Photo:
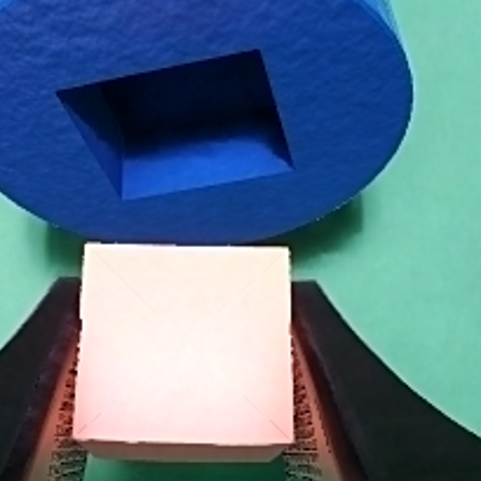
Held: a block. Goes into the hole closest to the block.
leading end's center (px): [186, 277]
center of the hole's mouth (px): [182, 133]
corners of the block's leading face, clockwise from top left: [84, 242], [289, 246], [268, 304], [102, 300]
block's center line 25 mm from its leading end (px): [183, 425]
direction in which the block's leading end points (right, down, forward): [0.01, -0.85, 0.52]
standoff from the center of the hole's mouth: 28.2 mm
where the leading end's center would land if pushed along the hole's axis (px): [183, 144]
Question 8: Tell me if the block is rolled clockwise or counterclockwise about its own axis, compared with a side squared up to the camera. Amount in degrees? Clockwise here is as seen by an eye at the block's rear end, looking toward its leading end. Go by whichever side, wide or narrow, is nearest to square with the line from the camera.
0 degrees
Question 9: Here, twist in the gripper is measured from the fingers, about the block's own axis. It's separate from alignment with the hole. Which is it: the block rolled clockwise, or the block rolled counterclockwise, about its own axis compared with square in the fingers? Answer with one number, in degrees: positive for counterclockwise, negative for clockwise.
0
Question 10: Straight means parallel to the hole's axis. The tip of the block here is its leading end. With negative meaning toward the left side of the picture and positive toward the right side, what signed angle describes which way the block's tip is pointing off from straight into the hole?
+2°
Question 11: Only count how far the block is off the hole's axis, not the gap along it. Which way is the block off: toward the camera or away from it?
Away from the camera, 3.3 mm.
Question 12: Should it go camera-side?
Yes.
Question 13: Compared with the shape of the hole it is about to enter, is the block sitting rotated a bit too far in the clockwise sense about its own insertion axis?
Yes
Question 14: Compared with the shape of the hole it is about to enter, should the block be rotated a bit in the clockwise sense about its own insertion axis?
No
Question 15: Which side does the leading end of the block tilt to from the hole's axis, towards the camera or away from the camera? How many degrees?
towards, 9 degrees
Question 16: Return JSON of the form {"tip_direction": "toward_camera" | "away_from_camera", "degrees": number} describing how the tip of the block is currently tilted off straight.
{"tip_direction": "toward_camera", "degrees": 9}
